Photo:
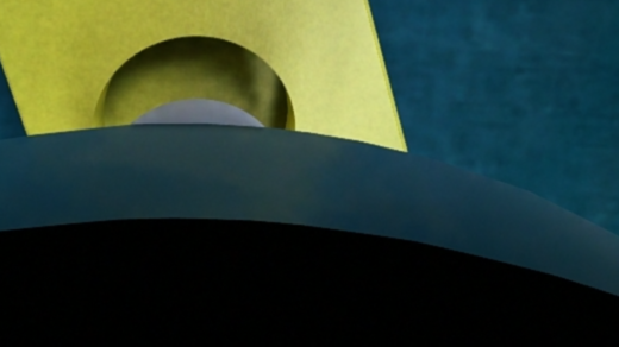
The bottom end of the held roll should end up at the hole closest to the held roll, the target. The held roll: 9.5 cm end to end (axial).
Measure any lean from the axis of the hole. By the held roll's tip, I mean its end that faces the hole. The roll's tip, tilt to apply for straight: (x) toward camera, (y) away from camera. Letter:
x
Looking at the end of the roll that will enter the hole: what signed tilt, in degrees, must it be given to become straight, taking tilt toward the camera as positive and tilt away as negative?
6.6°
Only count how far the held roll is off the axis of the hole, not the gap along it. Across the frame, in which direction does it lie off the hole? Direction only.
right
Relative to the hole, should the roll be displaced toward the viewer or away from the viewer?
Toward the viewer
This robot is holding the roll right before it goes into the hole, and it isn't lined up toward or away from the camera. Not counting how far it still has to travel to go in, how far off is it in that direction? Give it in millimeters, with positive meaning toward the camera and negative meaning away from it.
-13 mm
